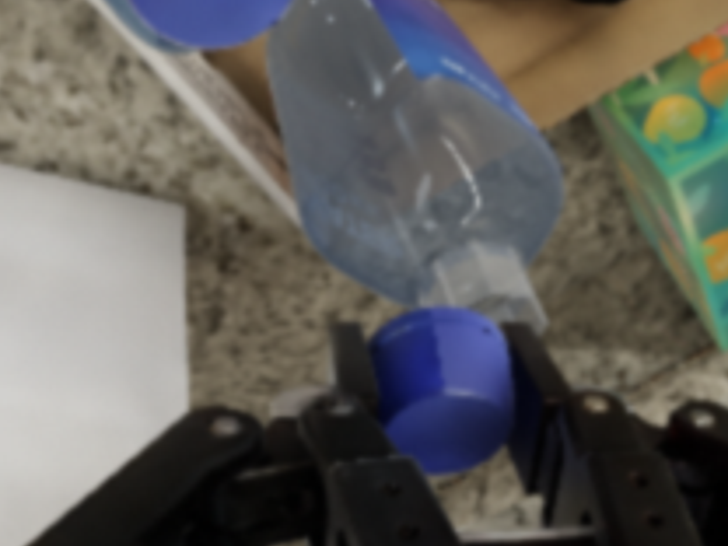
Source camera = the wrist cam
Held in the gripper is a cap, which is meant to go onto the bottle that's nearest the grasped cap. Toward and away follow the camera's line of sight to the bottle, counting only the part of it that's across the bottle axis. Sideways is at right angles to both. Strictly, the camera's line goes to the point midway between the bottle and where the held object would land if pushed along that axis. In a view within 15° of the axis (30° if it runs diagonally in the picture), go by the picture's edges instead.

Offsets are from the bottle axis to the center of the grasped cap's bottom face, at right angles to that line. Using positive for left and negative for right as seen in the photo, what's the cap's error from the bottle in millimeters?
+14.1 mm
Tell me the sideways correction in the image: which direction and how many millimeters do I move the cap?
Right, 14.1 mm
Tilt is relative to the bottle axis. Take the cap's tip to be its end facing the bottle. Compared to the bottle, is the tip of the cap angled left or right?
Right.
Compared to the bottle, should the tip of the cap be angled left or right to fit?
Left.
